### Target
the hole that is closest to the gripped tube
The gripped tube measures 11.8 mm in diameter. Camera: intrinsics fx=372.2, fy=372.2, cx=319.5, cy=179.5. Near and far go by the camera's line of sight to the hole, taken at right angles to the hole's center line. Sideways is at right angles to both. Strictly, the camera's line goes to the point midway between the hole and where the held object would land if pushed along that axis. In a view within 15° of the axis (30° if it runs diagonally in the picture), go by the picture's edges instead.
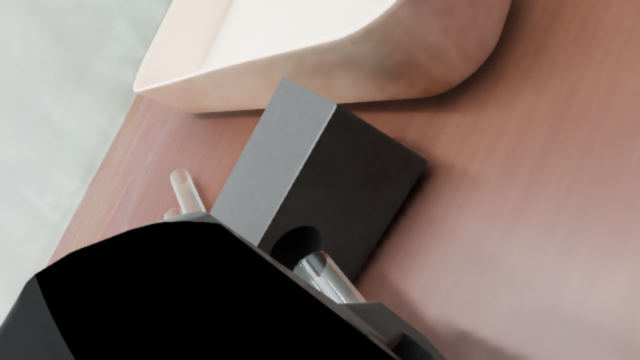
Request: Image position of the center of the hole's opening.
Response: (298, 252)
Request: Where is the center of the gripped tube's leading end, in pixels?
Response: (310, 267)
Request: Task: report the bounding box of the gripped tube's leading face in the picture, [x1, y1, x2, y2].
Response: [291, 250, 328, 283]
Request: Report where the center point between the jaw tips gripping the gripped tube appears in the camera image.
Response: (382, 350)
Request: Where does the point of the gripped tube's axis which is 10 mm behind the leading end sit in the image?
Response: (330, 293)
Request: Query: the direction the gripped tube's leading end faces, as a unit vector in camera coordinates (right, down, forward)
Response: [-0.53, -0.51, 0.67]
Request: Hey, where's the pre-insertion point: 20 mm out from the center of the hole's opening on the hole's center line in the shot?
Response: (335, 301)
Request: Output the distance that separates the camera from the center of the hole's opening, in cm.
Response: 10.3 cm
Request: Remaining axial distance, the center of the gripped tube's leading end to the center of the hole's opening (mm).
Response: 2.2 mm
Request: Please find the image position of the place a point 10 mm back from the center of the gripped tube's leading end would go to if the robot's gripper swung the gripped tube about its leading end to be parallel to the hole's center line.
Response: (328, 291)
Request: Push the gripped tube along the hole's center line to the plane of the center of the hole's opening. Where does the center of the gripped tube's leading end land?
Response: (306, 263)
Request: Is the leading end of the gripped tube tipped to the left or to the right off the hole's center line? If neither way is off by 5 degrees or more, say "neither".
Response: neither
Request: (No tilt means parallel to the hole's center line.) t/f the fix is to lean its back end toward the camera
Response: true
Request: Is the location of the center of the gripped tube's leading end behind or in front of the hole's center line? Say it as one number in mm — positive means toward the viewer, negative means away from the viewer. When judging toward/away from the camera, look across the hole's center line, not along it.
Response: -5.5
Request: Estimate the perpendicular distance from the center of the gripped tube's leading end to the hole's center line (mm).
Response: 5.5
